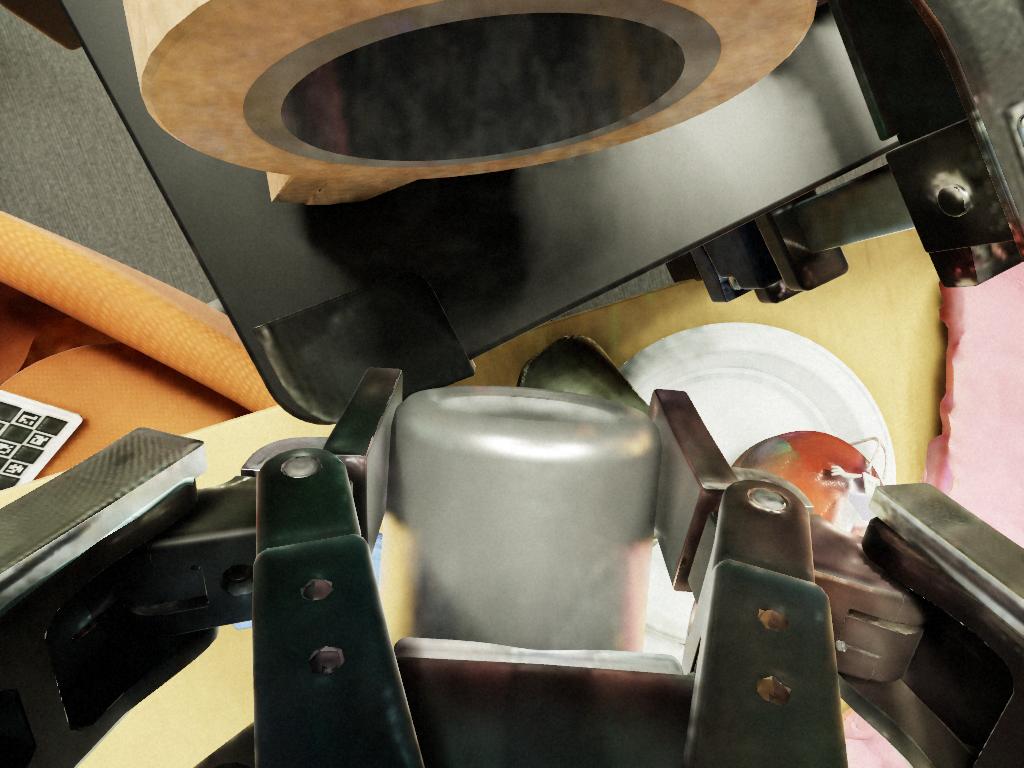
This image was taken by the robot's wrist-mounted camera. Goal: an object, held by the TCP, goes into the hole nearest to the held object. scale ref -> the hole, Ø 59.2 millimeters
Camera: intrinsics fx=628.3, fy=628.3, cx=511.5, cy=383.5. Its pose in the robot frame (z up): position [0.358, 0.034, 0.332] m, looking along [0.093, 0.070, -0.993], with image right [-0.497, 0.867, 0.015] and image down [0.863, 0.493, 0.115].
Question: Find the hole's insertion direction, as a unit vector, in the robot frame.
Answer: [-0.79, -0.61, 0.00]

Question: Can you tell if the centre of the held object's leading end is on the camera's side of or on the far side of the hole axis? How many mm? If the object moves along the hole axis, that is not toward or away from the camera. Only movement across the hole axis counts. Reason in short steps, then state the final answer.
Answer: Leading end at [528, 401], hole at [484, 107]
Gap along the axis ≈ 49.2 mm
Pushed straight in, it lands at [494, 146]
Its miss has a component of 39.3 px away from the camera
Scale that way ≈ 1.68 px/mm
Offset = 39.3 / 1.68 = 23.4 mm
Answer: far side, 23.4 mm

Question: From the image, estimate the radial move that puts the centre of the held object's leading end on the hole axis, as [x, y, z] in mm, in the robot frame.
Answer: [0.7, -0.9, 23.4]

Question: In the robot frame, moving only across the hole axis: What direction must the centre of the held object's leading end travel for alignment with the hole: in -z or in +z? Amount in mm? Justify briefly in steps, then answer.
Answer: Move right ≈ -0.7 mm, along [-0.61, 0.79, 0.02]
Move away from the camera ≈ -23.4 mm, along [-0.01, 0.01, -1.00]
z: -0.7 × 0.02 + -23.4 × -1.0 = 23.4 mm
Answer: +z, 23.4 mm

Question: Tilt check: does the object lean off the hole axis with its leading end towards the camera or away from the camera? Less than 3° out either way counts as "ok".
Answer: ok

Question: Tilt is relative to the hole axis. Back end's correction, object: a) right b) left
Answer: a

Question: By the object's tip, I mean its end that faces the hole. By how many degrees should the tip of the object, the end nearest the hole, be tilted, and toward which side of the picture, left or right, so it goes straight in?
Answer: 12° to the left

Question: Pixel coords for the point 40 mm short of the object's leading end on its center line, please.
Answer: [512, 591]

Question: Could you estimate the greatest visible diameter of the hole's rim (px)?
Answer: 406 px

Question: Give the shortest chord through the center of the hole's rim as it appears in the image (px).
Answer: 137 px

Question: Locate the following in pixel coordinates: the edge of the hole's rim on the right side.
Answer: [677, 79]

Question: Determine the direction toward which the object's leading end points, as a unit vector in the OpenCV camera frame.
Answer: [0.08, -0.99, -0.13]

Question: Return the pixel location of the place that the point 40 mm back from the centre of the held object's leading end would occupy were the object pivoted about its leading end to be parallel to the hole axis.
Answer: [554, 591]

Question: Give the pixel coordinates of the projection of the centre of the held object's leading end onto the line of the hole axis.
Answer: [527, 422]

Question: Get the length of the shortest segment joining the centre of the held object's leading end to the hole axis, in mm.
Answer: 23.4 mm
